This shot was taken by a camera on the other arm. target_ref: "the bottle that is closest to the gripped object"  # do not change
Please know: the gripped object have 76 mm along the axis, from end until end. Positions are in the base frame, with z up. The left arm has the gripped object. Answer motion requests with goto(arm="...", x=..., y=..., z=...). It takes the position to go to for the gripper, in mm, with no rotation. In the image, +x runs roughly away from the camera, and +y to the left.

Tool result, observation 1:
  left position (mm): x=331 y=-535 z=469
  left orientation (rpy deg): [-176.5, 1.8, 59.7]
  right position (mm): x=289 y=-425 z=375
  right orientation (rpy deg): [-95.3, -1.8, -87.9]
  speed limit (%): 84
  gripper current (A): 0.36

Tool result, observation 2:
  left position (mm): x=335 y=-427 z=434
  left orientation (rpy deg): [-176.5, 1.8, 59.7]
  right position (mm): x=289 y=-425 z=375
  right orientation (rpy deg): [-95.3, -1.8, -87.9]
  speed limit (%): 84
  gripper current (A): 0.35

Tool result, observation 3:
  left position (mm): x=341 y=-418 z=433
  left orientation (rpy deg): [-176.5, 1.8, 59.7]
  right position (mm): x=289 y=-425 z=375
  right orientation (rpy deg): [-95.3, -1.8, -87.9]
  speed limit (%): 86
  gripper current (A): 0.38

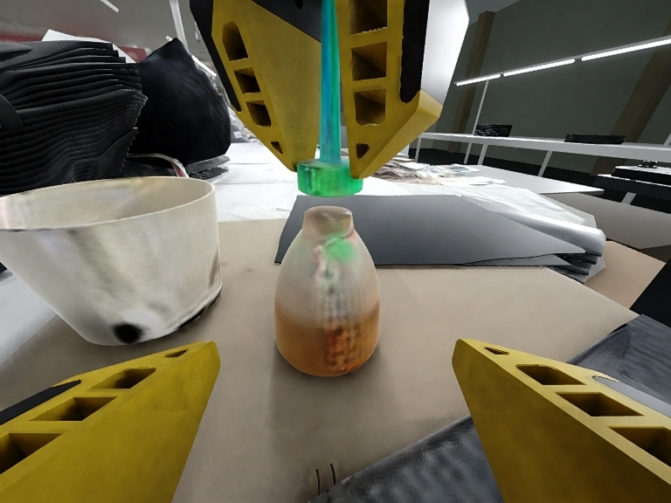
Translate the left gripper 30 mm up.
goto(arm="left", x=341, y=-418, z=463)
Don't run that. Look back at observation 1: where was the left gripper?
x=331 y=-535 z=469
